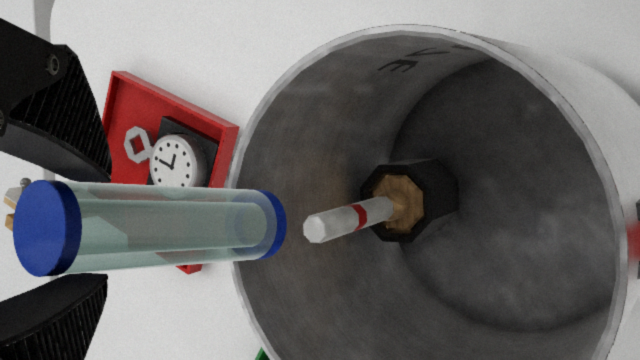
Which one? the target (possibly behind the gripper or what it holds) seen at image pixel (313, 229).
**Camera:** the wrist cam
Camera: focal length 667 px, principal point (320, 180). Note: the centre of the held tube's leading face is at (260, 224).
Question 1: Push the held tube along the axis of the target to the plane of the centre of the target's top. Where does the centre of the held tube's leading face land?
(300, 213)

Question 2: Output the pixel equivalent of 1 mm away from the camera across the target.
1.9

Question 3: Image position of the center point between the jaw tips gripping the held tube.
(89, 227)

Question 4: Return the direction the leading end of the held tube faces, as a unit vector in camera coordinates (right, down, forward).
[0.60, 0.04, 0.80]

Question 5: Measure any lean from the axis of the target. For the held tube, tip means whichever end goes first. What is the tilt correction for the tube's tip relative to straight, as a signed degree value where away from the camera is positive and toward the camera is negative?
+2.0°

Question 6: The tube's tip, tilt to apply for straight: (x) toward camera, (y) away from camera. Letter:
y

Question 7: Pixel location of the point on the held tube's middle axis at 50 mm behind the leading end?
(163, 226)

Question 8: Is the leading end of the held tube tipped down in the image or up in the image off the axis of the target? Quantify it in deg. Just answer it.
Down, 9.4°

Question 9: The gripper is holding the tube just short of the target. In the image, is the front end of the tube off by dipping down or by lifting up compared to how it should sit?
down

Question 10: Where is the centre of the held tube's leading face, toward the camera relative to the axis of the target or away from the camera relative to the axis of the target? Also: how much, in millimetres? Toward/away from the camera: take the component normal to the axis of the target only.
Away, 4.4 mm

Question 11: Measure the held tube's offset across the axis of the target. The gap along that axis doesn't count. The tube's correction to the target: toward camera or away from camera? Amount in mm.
Toward camera, 4.4 mm.

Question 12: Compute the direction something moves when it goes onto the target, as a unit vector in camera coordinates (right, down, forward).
[0.53, -0.11, 0.84]

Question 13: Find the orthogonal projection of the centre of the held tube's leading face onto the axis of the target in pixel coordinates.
(274, 242)
